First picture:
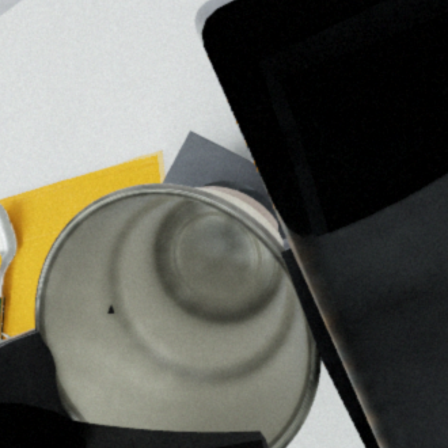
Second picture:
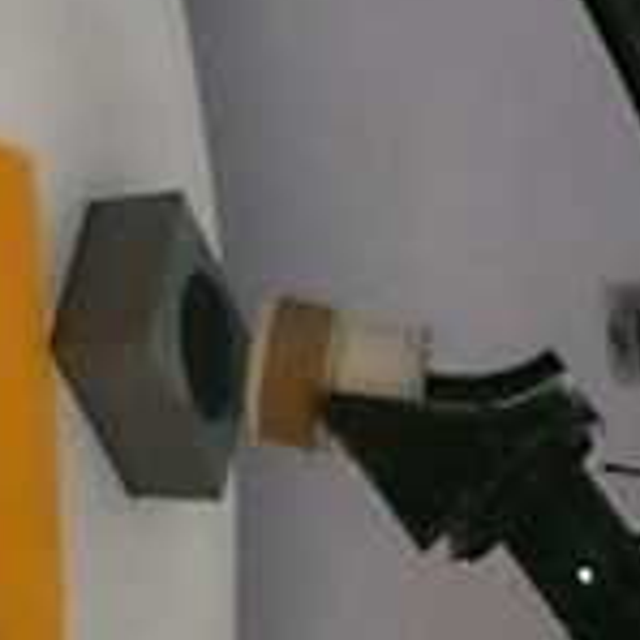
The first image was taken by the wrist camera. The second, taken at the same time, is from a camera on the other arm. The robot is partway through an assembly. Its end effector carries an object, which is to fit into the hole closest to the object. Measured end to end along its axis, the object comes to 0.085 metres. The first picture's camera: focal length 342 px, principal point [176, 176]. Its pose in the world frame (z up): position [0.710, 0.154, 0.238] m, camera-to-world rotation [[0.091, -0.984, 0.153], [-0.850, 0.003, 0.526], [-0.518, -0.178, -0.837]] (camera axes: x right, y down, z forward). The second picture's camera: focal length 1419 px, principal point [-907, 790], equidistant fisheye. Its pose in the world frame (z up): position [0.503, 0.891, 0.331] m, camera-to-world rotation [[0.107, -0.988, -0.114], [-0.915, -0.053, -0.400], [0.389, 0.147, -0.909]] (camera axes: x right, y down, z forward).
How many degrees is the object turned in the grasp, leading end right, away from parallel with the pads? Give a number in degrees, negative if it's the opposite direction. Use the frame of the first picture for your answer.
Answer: 1
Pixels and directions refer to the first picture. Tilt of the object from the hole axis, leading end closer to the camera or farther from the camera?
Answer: Farther
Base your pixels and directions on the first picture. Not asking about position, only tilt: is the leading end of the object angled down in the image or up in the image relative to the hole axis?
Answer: Up
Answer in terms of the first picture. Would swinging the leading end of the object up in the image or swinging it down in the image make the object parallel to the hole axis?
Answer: Down
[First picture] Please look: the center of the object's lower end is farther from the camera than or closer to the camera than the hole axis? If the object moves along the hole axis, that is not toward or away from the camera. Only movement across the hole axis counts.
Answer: Closer
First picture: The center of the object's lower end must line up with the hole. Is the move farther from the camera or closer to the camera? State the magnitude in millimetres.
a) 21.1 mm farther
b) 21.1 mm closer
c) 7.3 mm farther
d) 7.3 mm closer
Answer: c
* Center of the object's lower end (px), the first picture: [215, 255]
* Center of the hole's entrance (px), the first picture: [221, 243]
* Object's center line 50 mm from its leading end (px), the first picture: [191, 289]
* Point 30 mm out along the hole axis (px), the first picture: [196, 242]
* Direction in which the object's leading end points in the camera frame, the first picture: [0.28, -0.02, 0.96]
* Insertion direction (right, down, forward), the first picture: [0.52, 0.18, 0.84]
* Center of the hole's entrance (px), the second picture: [208, 346]
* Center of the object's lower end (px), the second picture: [256, 361]
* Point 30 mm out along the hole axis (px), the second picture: [263, 344]
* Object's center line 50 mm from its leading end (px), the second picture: [353, 389]
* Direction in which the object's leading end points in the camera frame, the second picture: [-0.59, -0.35, 0.73]
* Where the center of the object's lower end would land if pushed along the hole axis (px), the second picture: [214, 362]
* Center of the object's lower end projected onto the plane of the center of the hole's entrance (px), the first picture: [233, 254]
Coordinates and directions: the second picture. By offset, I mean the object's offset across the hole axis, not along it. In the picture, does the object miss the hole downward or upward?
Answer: It misses downward in the picture.
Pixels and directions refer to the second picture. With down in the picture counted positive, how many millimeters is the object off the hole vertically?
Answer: 7.6 mm
